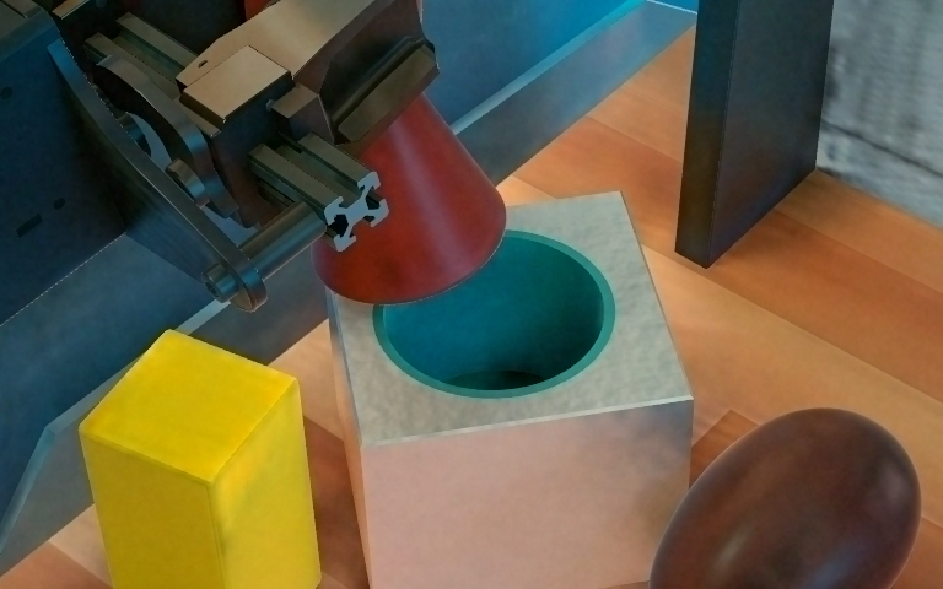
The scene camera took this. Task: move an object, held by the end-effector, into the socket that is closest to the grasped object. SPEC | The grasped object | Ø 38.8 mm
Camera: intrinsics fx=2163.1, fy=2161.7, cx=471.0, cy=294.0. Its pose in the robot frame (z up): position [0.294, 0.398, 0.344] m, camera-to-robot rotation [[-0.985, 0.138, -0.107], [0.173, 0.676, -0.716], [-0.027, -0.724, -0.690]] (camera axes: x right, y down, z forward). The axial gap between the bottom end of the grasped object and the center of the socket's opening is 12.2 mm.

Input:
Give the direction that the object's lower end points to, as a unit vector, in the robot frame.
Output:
[-0.19, 0.05, -0.98]
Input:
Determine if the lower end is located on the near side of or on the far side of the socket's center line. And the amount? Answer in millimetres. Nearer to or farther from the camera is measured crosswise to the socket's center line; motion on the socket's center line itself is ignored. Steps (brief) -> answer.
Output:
Lower end at x=409, y=237, socket at x=493, y=310
Gap along the axis ≈ 12.2 mm
Pushed straight in, it lands at x=412, y=283
Its miss has a component of 31.1 px to the far side
Scale that way ≈ 3.53 px/mm
Offset = 31.1 / 3.53 = 8.8 mm
Answer: 8.8 mm to the far side
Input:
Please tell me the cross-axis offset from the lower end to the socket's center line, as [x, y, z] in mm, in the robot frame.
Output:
[-14.3, 10.9, 0.0]
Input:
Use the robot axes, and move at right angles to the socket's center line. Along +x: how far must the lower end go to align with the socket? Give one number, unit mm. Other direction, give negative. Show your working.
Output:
Move right ≈ 15.7 mm, along [-0.99, 0.14, 0.00]
Move to the far side ≈ -8.8 mm, along [-0.14, -0.99, 0.00]
x: 15.7 × -0.99 + -8.8 × -0.14 = -14.3 mm
Answer: -14.3
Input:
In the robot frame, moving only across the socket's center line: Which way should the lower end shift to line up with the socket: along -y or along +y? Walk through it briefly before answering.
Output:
Move right ≈ 15.7 mm, along [-0.99, 0.14, 0.00]
Move to the far side ≈ -8.8 mm, along [-0.14, -0.99, 0.00]
y: 15.7 × 0.14 + -8.8 × -0.99 = 10.9 mm
Answer: +y
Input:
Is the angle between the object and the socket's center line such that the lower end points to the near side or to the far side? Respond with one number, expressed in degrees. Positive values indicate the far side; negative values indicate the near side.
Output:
-1
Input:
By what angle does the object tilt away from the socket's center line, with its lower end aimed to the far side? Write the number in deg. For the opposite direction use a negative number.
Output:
-1
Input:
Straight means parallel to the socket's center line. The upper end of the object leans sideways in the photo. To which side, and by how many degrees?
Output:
Left, 11°
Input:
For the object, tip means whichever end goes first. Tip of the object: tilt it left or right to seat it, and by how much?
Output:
Left by 11°
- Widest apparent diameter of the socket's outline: 221 px
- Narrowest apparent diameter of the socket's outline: 153 px
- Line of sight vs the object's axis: 51°
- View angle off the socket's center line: 46°
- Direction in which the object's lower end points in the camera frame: [0.22, 0.72, 0.66]
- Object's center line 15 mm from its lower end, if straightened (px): x=405, y=178
